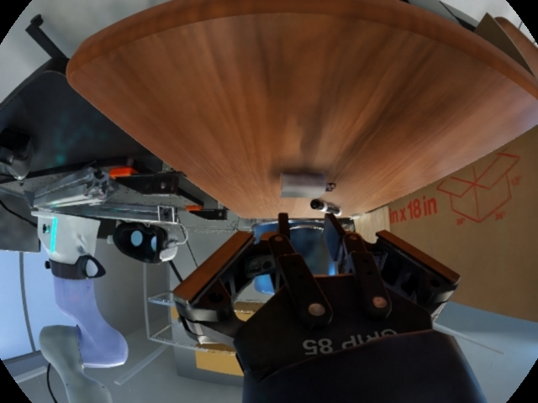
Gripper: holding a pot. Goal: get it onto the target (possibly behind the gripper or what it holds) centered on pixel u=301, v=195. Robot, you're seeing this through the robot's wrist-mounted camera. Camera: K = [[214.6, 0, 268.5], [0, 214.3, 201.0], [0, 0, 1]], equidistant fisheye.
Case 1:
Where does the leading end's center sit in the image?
x=296, y=226
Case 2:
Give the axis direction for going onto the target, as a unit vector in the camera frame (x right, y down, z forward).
[0.01, -0.98, 0.20]
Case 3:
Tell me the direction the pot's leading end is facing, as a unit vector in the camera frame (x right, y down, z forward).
[0.00, -0.96, 0.28]
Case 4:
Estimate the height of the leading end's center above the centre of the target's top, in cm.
3.5
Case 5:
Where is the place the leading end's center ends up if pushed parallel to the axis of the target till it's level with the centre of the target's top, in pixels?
x=295, y=195
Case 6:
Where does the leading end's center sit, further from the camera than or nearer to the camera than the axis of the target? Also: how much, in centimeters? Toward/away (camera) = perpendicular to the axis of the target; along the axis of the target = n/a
Can't tell exactly from this view: probably between 0.8 cm nearer and 1.3 cm further. A closer look or another angle would help.
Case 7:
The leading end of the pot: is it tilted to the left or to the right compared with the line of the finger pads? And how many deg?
1° left
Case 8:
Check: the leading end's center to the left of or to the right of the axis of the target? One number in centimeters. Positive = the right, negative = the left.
-0.7
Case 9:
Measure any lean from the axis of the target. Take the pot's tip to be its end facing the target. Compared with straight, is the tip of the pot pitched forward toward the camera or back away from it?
The tip is pitched back away from the camera.
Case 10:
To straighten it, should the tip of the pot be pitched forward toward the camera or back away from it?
The tip should be pitched forward toward the camera.
